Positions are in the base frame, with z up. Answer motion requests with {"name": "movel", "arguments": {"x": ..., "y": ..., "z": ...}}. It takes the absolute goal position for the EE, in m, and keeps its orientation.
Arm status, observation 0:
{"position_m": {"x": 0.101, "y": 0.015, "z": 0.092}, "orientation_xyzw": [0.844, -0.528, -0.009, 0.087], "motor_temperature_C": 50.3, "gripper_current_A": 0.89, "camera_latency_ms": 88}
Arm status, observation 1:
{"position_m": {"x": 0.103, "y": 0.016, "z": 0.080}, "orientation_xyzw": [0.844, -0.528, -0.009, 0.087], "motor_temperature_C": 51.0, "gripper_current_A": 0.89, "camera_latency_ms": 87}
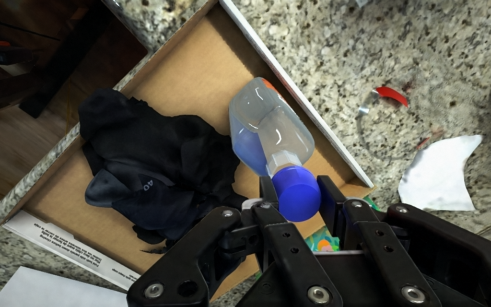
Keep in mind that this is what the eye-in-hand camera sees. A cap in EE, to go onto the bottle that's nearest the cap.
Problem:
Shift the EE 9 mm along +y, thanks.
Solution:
{"name": "movel", "arguments": {"x": 0.103, "y": 0.025, "z": 0.080}}
